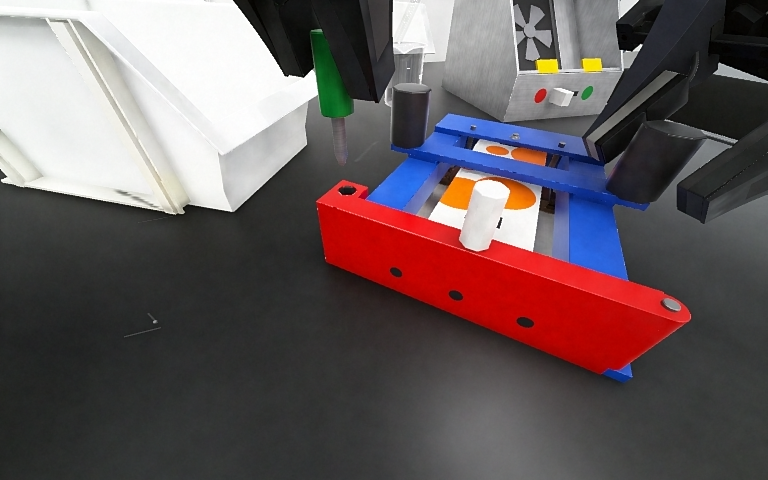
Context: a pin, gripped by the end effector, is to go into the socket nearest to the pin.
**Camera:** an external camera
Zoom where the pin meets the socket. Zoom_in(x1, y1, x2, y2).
zoom_in(270, 90, 400, 220)
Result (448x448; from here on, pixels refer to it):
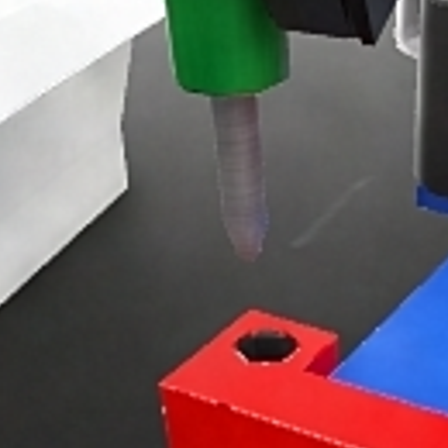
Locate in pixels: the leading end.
[248, 256]
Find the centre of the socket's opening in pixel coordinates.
[266, 345]
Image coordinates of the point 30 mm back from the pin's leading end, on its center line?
[226, 29]
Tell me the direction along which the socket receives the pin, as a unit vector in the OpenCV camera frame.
[-0.03, 0.74, 0.67]
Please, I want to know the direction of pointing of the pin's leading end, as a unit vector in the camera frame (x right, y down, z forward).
[-0.01, 0.75, 0.66]
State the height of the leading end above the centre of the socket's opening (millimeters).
12.9 mm
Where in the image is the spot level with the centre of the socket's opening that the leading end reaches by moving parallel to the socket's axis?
[254, 335]
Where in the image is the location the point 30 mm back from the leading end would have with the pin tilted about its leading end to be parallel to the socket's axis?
[231, 30]
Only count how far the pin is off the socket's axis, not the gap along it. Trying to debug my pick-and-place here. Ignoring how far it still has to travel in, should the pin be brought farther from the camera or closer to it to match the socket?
Closer
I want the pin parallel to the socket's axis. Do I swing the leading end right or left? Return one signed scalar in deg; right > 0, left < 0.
-1
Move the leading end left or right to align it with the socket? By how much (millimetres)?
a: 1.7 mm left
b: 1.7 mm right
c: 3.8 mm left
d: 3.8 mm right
b
